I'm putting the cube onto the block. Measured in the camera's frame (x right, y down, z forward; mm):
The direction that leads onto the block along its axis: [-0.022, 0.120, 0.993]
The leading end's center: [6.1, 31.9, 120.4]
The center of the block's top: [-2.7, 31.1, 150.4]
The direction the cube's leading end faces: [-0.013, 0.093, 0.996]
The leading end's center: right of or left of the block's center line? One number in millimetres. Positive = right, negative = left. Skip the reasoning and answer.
8.1
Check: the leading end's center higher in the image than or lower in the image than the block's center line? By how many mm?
Lower, 4.4 mm
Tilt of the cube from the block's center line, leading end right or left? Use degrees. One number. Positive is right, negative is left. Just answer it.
1
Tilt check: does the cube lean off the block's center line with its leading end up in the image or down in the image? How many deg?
Up, 2 deg
